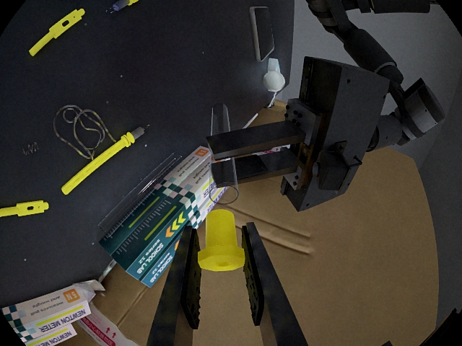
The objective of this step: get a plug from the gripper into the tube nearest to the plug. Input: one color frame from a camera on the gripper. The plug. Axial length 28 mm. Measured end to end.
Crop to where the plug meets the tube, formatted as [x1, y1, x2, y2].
[180, 170, 300, 290]
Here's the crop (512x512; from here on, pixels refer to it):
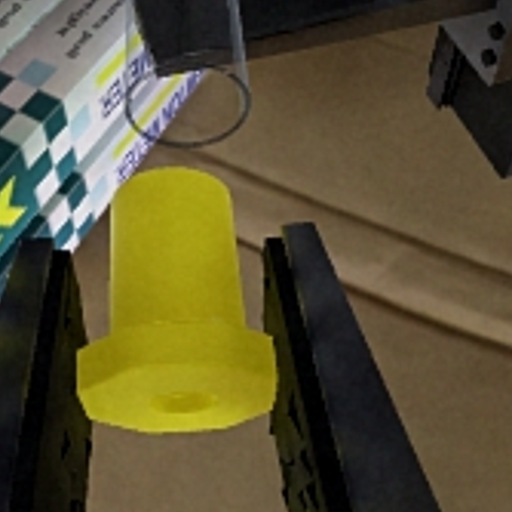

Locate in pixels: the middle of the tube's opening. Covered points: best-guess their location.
[187, 108]

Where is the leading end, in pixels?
[170, 200]

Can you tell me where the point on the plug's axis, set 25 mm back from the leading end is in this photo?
[180, 375]

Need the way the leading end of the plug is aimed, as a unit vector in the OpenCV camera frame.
[-0.08, -0.68, 0.73]

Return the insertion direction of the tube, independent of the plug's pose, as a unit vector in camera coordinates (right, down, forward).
[-0.07, -0.66, 0.75]

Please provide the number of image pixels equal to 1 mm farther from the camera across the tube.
4.5

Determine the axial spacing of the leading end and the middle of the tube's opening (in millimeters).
16.4 mm

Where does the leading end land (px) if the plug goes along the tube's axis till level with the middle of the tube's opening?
[167, 109]

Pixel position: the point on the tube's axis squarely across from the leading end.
[192, 199]

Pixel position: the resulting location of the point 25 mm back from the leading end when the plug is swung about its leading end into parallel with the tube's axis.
[177, 374]

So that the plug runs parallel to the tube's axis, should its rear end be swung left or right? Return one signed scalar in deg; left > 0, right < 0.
0.8

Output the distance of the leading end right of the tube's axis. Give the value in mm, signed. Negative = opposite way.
-2.9
